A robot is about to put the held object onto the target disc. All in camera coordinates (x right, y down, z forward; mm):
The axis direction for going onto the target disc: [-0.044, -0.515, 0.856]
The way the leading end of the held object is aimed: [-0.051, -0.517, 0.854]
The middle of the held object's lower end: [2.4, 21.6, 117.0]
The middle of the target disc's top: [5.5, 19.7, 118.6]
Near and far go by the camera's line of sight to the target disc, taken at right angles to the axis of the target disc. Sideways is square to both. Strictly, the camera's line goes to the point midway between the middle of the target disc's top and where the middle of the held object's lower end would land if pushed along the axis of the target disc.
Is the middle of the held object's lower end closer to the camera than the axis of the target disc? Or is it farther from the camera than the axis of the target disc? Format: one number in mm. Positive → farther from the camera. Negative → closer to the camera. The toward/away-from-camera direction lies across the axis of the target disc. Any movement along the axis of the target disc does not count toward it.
+0.5
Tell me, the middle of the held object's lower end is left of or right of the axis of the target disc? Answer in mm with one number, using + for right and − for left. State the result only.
-3.3
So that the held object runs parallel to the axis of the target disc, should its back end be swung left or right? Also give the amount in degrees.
0 degrees
